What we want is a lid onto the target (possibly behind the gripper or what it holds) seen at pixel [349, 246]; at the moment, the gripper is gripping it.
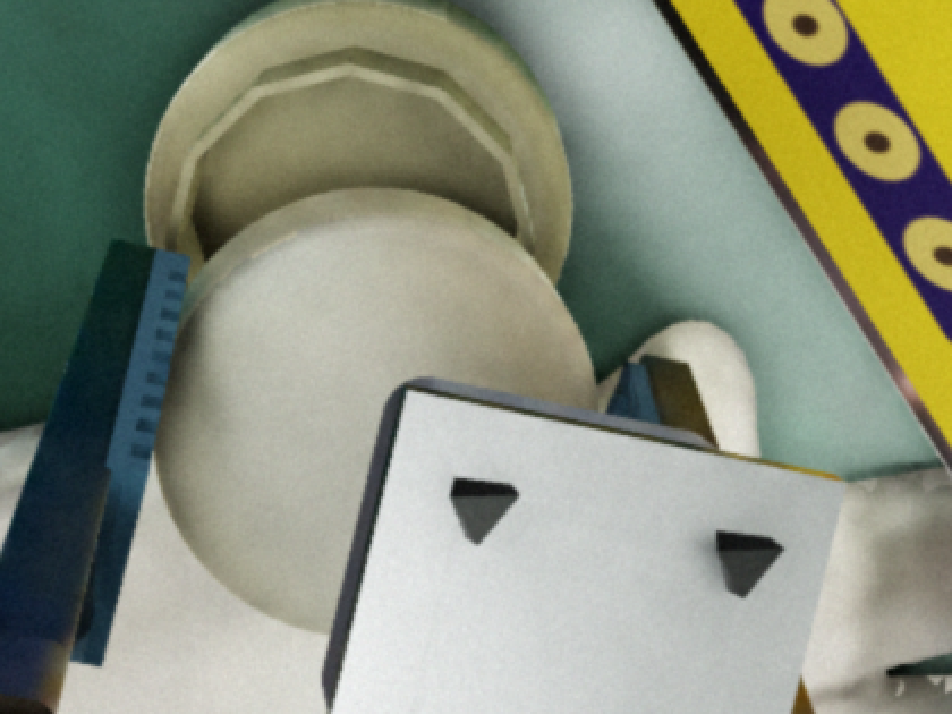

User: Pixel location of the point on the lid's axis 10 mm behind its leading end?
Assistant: (375, 419)
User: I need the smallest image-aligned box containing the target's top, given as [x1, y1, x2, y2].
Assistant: [168, 66, 532, 416]
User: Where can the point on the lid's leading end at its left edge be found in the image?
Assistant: (158, 358)
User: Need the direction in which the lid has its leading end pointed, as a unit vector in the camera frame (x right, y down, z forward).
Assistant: [-0.10, -0.19, 0.98]
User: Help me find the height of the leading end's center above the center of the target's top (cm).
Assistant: 0.61 cm
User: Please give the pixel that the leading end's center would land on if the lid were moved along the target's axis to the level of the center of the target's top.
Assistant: (372, 374)
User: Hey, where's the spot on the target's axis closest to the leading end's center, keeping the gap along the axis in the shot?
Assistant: (345, 261)
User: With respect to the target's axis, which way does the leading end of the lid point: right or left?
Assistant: Left
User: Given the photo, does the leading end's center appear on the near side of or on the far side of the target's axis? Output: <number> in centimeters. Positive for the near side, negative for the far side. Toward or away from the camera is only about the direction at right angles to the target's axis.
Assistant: -1.61
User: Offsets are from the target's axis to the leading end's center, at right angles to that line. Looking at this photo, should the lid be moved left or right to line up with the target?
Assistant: It should be moved left.
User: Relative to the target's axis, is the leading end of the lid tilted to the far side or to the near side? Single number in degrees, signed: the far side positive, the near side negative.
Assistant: 4.9
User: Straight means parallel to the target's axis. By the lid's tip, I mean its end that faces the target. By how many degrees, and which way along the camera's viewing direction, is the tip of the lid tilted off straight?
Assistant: 4.9° away from the camera
